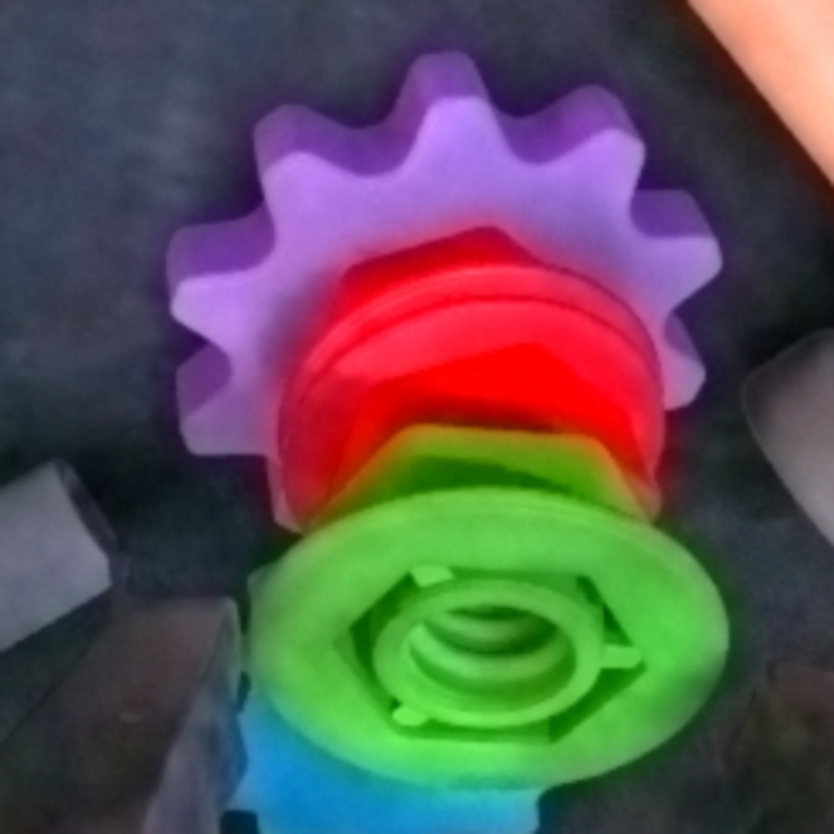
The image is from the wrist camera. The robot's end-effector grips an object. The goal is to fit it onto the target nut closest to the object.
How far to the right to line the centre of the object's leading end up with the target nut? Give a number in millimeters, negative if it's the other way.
1.1
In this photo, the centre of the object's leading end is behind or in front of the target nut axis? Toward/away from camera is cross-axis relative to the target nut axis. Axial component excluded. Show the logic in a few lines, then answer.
Leading end at (486, 539), target nut at (503, 548)
Gap along the axis ≈ 5.6 mm
Pushed straight on, it lands at (472, 491)
Its miss has a component of 63.5 px toward the viewer
Scale that way ≈ 8.61 px/mm
Offset = 63.5 / 8.61 = 7.4 mm
Answer: in front
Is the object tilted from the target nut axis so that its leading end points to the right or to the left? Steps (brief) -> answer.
Leading end at (486, 539)
10 mm back along its center line: (487, 637)
If it were straight, that would be at (514, 631)
The difference has a component of 27.9 px to the left
At about 13.76 px/mm, that's 27.9 / 13.76 = 2.0 mm
Its back end leans asin(2.0 / 10) = 12° that way, so its leading end points to the right
Answer: right
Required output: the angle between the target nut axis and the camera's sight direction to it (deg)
46
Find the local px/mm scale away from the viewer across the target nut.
8.3
